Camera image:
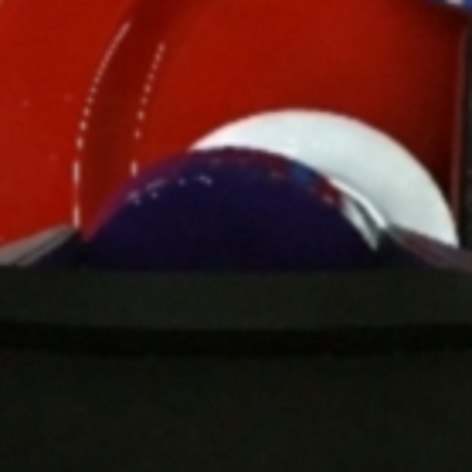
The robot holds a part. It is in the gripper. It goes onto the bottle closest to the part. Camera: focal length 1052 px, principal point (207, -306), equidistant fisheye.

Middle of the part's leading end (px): (227, 285)
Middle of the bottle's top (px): (290, 276)
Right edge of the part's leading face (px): (378, 277)
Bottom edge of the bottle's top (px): (290, 387)
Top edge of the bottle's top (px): (288, 163)
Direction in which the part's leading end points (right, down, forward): [0.02, 0.18, 0.98]
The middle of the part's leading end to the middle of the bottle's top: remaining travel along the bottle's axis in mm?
Hard to tell when looking along the axis: roughly 9 to 28 mm. A look from the side would settle it.
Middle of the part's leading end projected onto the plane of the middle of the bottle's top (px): (234, 279)
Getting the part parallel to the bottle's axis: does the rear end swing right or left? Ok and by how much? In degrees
Hard to tell from this view: probably between 17 degrees left and 19 degrees right. I'd look again from closer, or from another side.
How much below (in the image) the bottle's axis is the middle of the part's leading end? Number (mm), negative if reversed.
1
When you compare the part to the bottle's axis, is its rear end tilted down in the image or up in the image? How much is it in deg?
Can't tell exactly from this view: somewhere between 0 degrees and 36 degrees down. A closer look or another angle would help.
